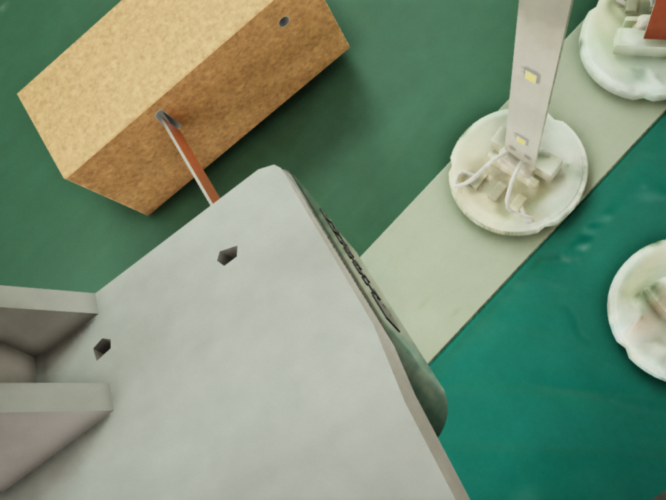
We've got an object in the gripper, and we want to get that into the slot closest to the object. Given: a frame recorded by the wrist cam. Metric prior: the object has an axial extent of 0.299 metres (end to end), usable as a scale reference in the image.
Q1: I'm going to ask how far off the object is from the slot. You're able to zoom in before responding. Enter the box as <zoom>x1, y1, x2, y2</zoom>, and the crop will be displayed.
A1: <zoom>120, 80, 230, 190</zoom>
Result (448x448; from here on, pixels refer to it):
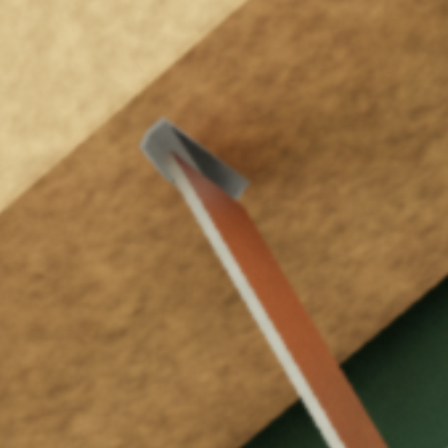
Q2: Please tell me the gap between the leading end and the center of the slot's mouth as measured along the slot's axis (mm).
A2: 1.0
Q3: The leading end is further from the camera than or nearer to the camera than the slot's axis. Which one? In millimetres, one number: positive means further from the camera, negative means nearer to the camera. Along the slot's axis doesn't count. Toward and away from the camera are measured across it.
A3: 0.7
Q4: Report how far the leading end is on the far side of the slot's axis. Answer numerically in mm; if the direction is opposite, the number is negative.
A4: 0.7
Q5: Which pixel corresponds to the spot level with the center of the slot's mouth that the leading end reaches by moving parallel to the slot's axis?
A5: (196, 171)
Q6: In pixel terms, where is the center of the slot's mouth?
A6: (191, 168)
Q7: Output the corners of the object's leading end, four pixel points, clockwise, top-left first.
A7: (160, 156), (169, 148), (243, 204), (233, 211)
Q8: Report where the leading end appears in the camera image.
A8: (202, 181)
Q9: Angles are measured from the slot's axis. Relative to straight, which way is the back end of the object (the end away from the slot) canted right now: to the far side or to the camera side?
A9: Camera side
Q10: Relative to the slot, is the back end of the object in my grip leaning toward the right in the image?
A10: No
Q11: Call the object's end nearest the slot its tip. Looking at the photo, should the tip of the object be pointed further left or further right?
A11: It should be pointed further left.
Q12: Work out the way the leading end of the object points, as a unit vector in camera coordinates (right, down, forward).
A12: [-0.49, -0.78, 0.38]
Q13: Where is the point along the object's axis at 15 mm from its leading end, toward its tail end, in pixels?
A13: (281, 322)
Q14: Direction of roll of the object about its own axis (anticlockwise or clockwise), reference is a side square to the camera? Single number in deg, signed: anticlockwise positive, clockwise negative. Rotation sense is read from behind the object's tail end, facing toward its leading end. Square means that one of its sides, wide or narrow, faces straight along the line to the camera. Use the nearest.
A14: 16.5
